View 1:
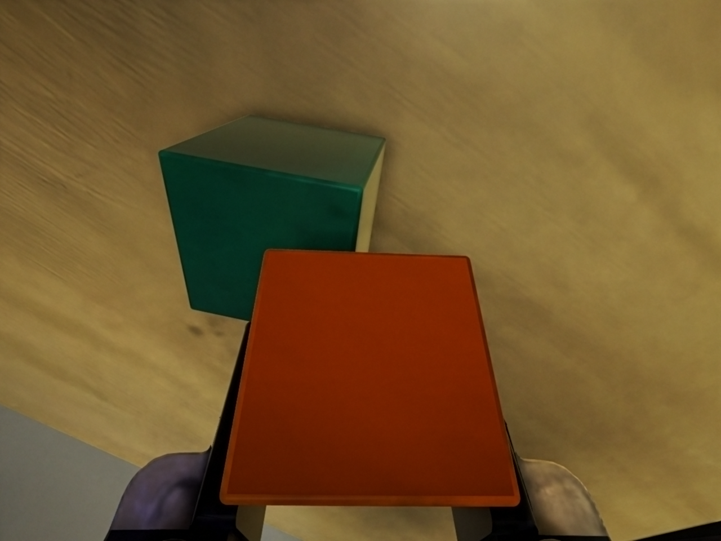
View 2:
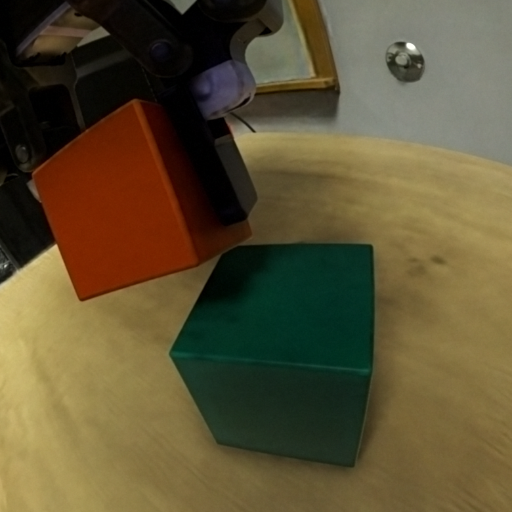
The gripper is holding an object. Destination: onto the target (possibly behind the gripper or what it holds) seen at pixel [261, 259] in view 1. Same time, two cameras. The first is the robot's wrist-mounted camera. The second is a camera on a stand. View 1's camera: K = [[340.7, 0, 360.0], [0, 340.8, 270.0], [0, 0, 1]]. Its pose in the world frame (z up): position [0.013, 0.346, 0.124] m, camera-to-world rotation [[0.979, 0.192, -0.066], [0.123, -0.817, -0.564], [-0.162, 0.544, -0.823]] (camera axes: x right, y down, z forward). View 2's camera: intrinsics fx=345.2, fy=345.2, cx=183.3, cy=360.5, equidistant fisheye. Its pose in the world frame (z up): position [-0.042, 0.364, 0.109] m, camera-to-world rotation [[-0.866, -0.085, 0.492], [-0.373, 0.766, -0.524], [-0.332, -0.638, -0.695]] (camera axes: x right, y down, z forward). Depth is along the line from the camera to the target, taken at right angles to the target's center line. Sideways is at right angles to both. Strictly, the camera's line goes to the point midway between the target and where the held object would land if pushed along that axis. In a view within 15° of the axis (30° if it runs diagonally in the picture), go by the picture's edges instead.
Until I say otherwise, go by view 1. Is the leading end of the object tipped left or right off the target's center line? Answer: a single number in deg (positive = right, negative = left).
-18

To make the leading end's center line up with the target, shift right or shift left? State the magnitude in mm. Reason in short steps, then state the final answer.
Leading end at [362, 299], target at [261, 259]
Gap along the axis ≈ 10.9 mm
Pushed straight on, it lands at [369, 273]
Its miss has a component of 102.3 px right
Scale that way ≈ 3.78 px/mm
Offset = 102.3 / 3.78 = 27.1 mm
Answer: 27.1 mm left

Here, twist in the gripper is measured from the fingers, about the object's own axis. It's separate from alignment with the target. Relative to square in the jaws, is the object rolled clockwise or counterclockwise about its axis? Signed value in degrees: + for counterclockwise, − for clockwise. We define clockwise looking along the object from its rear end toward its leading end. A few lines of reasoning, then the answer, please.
Across its leading end, its midline runs from [278, 296] to [444, 301]
Square in the fingers, that would run from [279, 297] to [445, 301]
So it's rolled about 0°
Answer: 0

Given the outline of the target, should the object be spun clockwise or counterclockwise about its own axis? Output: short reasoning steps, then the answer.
Across its leading end, its midline runs from [278, 296] to [444, 301]
Matched to the target, that would run from [278, 295] to [444, 303]
So it's rolled about 2° counterclockwise
Answer: Clockwise

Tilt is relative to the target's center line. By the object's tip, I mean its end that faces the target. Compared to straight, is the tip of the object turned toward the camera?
Yes

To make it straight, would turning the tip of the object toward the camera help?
No
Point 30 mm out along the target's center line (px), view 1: [200, 338]
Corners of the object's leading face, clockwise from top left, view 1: [263, 246], [471, 253], [427, 333], [289, 330]
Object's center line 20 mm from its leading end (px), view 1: [362, 386]
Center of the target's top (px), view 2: [282, 290]
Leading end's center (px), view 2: [170, 266]
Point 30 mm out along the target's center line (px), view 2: [258, 187]
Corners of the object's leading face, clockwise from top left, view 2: [78, 303], [154, 266], [255, 237], [199, 267]
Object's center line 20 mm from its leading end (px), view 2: [146, 200]
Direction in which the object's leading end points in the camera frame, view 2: [0.33, 0.88, 0.34]
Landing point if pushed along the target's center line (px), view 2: [183, 295]

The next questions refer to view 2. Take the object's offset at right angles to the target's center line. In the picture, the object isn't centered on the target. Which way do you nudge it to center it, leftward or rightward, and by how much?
Rightward, 27.2 mm
